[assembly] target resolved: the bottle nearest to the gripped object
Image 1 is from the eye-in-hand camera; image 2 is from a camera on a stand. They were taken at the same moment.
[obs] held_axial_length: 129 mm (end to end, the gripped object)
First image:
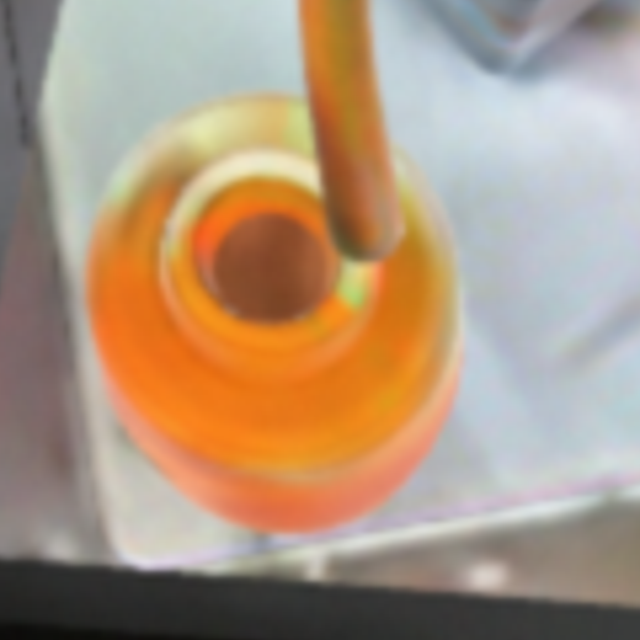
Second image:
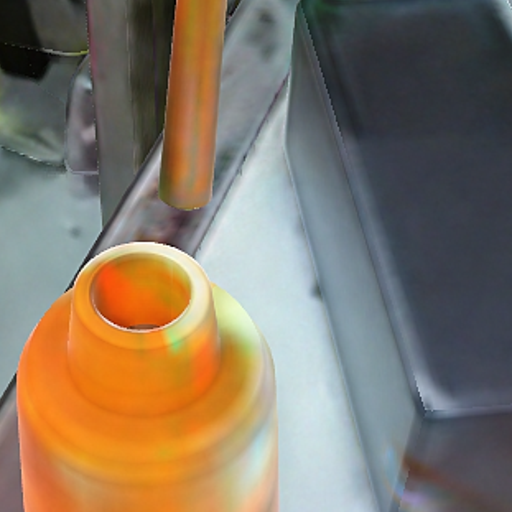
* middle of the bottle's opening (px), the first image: (267, 247)
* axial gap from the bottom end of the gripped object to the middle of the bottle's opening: 2.5 cm

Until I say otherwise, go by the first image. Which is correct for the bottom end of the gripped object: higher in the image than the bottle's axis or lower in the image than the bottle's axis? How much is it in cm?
lower, 0.3 cm

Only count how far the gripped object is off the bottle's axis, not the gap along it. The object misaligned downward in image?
Yes
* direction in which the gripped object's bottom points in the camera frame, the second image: [-0.13, 0.83, 0.54]

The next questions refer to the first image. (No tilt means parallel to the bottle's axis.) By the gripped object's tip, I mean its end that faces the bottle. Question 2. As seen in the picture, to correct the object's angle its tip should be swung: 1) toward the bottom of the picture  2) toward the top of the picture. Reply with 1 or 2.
2

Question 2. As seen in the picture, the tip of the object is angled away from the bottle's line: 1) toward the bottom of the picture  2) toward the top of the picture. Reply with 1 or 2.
1
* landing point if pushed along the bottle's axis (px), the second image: (184, 328)
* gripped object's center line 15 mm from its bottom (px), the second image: (201, 96)
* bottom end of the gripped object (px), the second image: (183, 201)
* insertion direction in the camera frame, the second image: [0.03, 0.69, 0.72]
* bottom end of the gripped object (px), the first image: (364, 232)
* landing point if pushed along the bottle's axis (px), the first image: (358, 275)

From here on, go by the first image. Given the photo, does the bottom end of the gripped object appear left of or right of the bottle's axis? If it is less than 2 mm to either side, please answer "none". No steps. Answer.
right

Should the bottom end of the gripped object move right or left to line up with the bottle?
left
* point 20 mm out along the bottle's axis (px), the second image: (137, 192)
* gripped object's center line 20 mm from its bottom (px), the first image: (370, 125)

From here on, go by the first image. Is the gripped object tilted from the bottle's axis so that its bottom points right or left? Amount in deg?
left, 1 degree

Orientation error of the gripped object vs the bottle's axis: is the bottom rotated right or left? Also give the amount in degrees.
left, 1 degree
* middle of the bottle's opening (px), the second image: (141, 290)

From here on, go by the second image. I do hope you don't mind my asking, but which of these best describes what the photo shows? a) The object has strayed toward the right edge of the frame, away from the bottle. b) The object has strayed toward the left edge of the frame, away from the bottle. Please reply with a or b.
a

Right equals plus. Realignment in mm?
-6 mm
